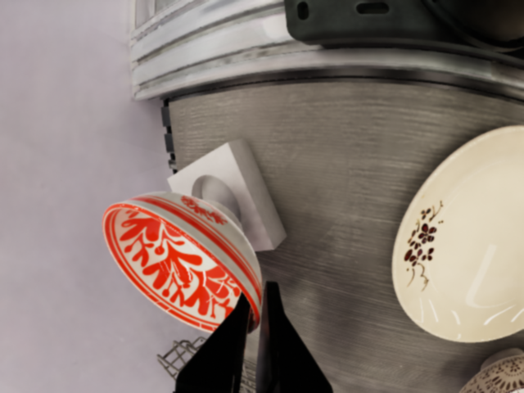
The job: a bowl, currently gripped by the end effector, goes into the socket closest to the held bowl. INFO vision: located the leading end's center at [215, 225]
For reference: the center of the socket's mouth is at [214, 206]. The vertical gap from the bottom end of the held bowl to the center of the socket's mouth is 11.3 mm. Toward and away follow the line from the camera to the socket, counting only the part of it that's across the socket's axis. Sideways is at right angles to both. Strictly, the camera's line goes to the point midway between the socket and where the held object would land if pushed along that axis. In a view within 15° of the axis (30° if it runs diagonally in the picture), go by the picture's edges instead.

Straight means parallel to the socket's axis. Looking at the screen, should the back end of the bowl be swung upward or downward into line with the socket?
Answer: upward

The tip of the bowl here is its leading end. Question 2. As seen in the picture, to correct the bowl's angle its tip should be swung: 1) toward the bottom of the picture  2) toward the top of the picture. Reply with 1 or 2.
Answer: 1
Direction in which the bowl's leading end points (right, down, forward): [0.34, -0.51, 0.79]
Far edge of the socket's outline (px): [198, 217]

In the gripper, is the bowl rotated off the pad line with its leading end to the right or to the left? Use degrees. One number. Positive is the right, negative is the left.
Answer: +17.6
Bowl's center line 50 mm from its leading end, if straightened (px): [163, 259]

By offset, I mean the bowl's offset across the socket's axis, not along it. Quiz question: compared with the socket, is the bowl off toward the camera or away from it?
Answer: Toward it

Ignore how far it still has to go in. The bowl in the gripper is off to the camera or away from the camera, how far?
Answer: To the camera, 2.9 mm.
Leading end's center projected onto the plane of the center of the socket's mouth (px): [224, 219]

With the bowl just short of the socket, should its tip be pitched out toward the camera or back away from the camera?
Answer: Out toward the camera

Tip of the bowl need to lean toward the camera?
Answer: Yes

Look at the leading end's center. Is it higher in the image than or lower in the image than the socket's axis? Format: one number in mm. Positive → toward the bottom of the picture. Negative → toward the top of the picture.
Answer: +12.9

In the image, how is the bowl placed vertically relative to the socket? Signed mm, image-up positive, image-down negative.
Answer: -12.9 mm
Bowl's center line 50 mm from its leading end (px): [177, 273]
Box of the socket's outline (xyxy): [191, 174, 240, 236]
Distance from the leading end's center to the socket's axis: 13.2 mm
